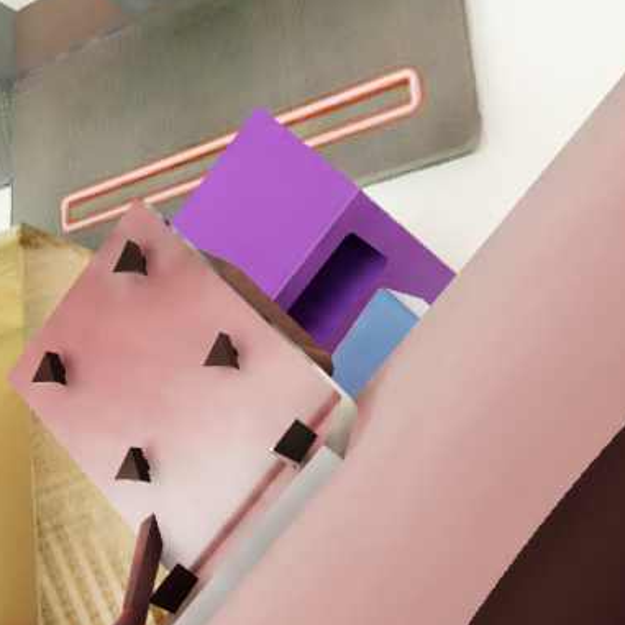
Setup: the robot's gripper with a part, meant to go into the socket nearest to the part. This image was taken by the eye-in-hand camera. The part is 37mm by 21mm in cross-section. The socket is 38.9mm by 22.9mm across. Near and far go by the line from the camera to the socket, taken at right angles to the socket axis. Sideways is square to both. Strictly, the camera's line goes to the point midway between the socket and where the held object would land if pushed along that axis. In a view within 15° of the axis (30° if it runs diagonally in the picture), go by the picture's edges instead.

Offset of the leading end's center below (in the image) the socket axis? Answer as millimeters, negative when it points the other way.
2.4
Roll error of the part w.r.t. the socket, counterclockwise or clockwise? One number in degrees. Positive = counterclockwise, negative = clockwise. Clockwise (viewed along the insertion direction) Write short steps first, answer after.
Across its leading end, its midline runs from [317, 403] to [396, 290]
Matched to the socket, that would run from [311, 402] to [401, 292]
So it's rolled about 8° counterclockwise
So: 8
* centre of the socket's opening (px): [324, 305]
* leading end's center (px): [356, 348]
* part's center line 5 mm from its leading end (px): [368, 361]
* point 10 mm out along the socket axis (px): [348, 328]
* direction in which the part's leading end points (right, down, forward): [-0.67, -0.63, 0.40]
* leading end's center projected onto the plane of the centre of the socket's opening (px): [315, 309]
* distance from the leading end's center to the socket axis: 3.1 mm
